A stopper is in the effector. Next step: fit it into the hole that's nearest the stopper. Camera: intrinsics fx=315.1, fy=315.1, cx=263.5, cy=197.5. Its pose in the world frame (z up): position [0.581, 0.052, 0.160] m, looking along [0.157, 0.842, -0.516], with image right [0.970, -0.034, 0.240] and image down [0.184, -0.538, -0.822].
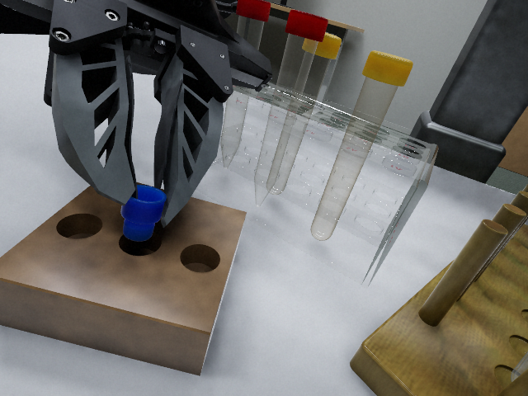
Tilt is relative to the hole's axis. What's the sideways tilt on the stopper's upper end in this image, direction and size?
Right, 7°

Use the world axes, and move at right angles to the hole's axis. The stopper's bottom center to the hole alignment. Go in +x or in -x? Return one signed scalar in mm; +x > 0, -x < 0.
1.2

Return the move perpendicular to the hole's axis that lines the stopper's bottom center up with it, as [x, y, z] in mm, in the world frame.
[1.2, 1.3, 0.0]

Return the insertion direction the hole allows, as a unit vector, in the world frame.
[0.00, 0.00, -1.00]

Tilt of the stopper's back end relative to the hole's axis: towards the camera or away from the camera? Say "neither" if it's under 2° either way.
Away

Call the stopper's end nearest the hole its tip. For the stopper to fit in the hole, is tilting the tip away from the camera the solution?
Yes
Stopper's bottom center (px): (137, 235)
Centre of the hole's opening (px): (140, 241)
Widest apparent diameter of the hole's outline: 43 px
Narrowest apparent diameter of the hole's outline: 27 px
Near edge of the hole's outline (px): (140, 255)
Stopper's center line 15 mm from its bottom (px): (143, 203)
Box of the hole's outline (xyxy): [118, 229, 161, 255]
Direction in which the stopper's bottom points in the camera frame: [-0.30, 0.89, 0.34]
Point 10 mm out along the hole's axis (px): (141, 223)
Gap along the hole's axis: 4.6 mm
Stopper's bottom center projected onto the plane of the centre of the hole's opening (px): (136, 243)
